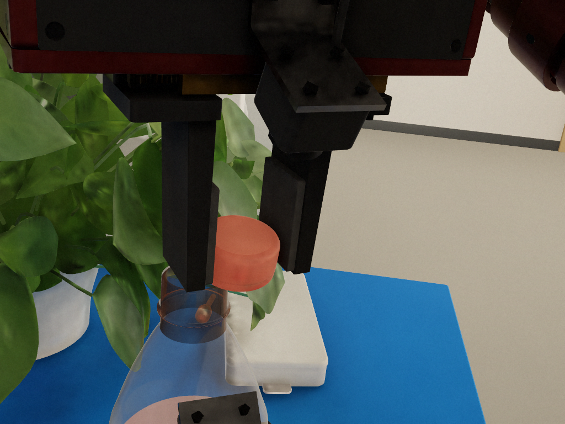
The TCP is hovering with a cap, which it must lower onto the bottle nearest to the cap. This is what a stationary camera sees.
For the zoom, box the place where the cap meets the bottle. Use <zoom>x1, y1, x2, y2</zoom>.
<zoom>140, 160, 380, 400</zoom>
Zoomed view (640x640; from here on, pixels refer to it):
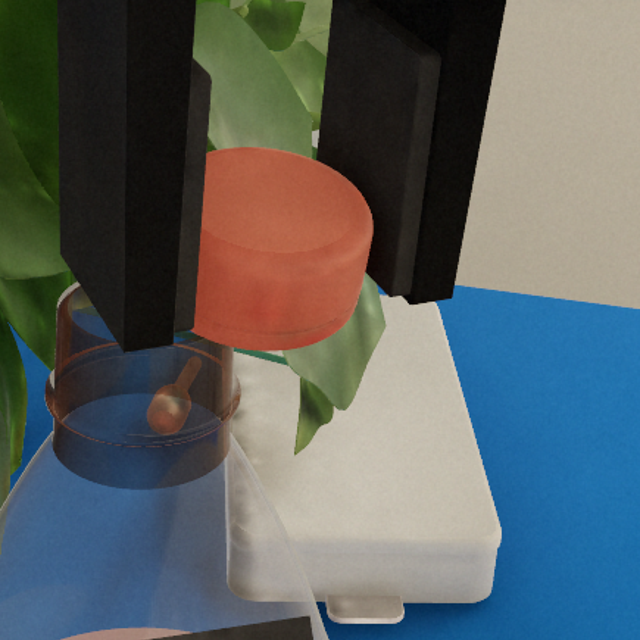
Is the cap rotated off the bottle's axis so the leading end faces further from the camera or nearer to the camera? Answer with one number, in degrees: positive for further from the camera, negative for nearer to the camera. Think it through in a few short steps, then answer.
If it were straight, the cap would be seen about 63° from end-on
It's seen about 53° from end-on
Its top leans 63 - 53 = 10° nearer to the camera, so its leading end points further from the camera
Final answer: 10
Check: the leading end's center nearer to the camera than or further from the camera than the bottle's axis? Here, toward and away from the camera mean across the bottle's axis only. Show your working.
Leading end at (254, 285), bottle at (146, 306)
Gap along the axis ≈ 5.6 mm
Pushed straight on, it lands at (251, 320)
Its miss has a component of 9.5 px nearer to the camera
Scale that way ≈ 3.31 px/mm
Offset = 9.5 / 3.31 = 2.9 mm
Final answer: nearer
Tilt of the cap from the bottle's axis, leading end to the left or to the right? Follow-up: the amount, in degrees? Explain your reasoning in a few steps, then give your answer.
Leading end at (254, 285)
10 mm back along its center line: (263, 228)
If it were straight, that would be at (258, 221)
The difference has a component of 5.0 px to the right
At about 7.21 px/mm, that's 5.0 / 7.21 = 0.7 mm
Its top leans asin(0.7 / 10) = 4° that way, so its leading end points to the left
Final answer: left, 4°
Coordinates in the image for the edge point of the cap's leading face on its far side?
(256, 225)
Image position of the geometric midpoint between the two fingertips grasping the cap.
(256, 269)
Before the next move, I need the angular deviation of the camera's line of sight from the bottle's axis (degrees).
62°
